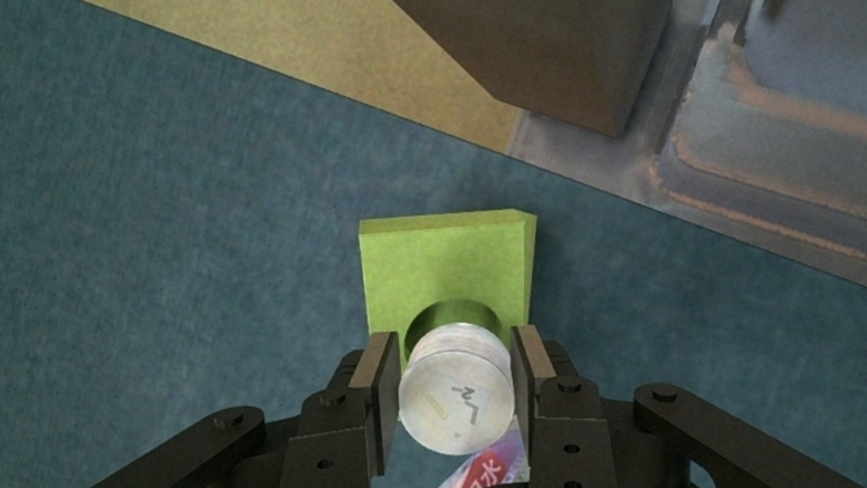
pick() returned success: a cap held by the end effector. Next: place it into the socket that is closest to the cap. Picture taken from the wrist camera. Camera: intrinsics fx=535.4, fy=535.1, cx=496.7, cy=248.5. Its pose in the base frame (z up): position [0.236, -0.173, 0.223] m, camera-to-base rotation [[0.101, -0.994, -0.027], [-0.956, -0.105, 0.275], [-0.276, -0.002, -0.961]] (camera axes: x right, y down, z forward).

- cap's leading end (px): (460, 370)
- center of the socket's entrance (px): (455, 343)
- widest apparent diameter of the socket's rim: 102 px
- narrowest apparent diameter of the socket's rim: 88 px
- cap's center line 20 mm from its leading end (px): (455, 402)
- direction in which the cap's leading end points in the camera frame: [0.00, -0.24, 0.97]
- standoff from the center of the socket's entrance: 13.5 mm
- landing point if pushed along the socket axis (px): (454, 348)
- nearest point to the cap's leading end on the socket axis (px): (461, 365)

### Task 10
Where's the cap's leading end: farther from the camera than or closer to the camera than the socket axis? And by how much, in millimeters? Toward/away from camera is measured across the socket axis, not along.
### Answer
farther, 1.7 mm

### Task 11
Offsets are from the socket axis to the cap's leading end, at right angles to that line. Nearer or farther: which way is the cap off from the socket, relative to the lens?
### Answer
Farther

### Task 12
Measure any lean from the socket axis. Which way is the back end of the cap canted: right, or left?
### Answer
It's canted left.

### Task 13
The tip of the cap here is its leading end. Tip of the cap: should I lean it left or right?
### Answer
Left.

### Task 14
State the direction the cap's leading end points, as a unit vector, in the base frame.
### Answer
[0.21, 0.29, -0.93]

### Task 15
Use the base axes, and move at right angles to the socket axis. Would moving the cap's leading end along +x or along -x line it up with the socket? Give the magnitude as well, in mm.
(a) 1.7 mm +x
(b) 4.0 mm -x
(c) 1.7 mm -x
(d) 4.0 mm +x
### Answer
a

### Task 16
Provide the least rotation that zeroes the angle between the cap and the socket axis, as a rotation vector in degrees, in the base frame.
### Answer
[13, -5, 1]

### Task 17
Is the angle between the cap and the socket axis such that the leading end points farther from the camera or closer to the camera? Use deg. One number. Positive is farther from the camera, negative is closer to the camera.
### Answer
9

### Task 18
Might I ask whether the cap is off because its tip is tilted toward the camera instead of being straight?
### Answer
No
